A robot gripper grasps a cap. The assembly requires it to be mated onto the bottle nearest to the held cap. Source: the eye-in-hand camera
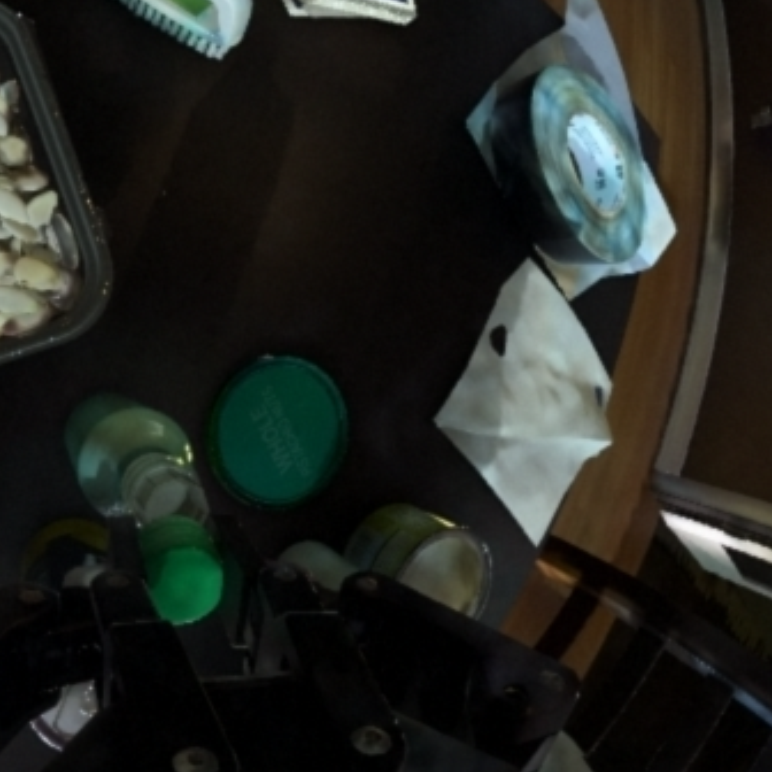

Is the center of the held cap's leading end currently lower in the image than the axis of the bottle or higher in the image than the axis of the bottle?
lower
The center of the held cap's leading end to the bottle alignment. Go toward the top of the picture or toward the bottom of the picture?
up
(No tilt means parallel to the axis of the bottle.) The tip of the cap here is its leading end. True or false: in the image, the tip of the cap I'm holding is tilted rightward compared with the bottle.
True
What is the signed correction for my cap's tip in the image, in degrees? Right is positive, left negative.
-4.6°
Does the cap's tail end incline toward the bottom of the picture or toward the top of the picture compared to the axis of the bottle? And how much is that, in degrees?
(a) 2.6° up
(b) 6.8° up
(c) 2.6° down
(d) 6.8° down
d
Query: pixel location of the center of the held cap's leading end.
(171, 553)
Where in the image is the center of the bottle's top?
(177, 511)
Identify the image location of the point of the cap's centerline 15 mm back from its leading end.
(179, 578)
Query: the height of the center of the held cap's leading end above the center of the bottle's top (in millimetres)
5 mm
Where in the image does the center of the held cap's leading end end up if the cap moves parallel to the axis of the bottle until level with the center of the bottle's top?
(167, 548)
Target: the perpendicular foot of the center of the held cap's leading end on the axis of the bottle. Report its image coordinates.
(180, 515)
